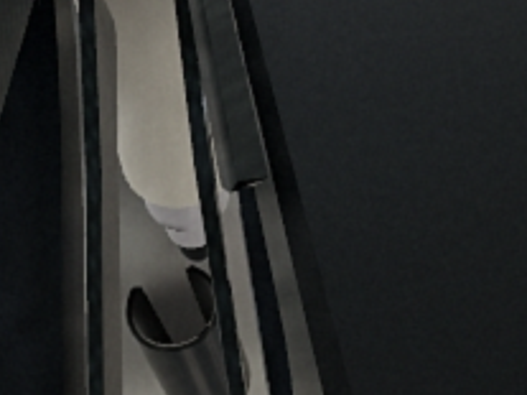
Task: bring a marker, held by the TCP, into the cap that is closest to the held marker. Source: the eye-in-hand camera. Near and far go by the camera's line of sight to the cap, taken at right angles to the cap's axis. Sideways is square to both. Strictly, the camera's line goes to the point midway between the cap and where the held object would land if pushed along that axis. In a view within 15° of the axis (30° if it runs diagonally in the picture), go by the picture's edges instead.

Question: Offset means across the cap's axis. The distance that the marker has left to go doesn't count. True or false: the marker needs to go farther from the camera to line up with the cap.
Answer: False

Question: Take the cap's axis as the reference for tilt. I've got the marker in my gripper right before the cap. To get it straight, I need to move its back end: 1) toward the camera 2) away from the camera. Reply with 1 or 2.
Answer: 2

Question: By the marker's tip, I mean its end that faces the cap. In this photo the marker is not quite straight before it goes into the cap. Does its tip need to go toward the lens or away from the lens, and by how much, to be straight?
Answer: Toward the lens, 2.2°

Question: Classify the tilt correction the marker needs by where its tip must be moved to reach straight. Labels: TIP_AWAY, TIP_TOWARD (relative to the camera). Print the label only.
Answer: TIP_TOWARD

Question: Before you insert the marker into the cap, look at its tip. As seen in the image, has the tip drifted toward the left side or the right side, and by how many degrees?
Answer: The left side, 5.1 degrees

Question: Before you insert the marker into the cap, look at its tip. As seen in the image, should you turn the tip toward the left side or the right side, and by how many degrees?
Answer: The right side, 5.1 degrees

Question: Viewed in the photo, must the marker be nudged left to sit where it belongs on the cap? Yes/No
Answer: Yes
